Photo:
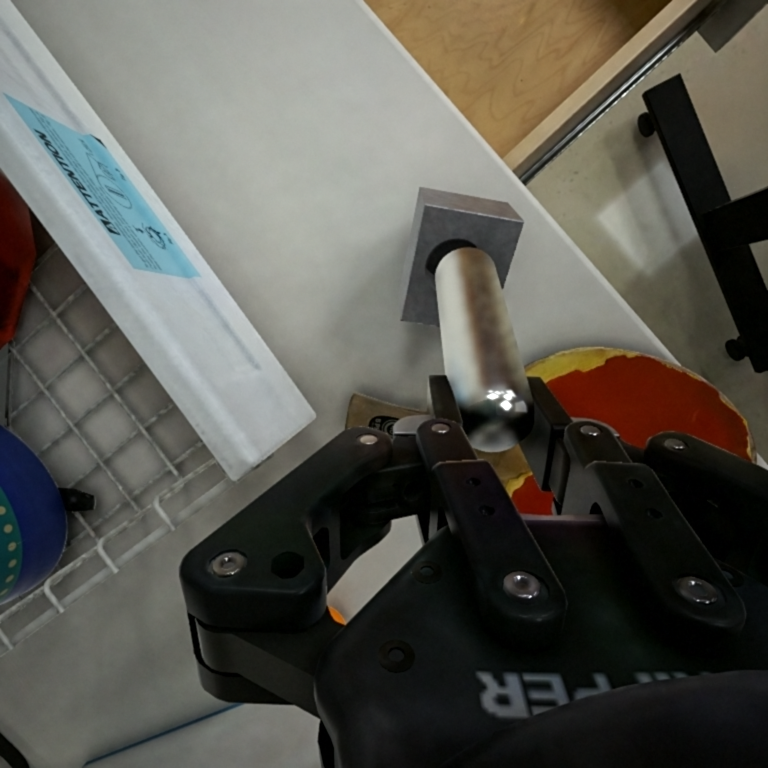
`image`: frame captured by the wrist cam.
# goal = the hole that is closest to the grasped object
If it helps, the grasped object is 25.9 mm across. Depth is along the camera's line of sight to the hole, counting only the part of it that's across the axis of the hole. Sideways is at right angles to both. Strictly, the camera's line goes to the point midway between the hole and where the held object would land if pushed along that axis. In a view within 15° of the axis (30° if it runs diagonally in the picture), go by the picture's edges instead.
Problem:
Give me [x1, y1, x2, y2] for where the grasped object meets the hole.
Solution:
[310, 170, 600, 460]
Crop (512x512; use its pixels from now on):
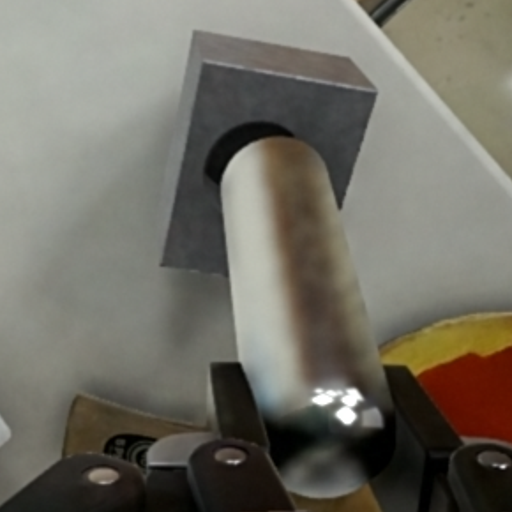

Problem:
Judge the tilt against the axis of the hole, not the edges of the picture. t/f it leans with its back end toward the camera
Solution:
false

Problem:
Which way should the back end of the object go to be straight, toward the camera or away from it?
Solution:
Toward the camera, by 9°.

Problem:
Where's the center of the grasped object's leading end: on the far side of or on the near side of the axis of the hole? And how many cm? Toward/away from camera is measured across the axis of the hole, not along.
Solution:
0.4 cm to the near side

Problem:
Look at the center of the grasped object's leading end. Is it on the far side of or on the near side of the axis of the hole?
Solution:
Near side

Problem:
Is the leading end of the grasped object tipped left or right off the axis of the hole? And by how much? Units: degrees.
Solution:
5° right
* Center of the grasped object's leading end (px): [273, 182]
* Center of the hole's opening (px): [255, 173]
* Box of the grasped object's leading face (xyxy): [221, 134, 326, 226]
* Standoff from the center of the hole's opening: 2.1 cm
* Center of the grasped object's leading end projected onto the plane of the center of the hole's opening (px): [263, 154]
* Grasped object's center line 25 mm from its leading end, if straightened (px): [288, 221]
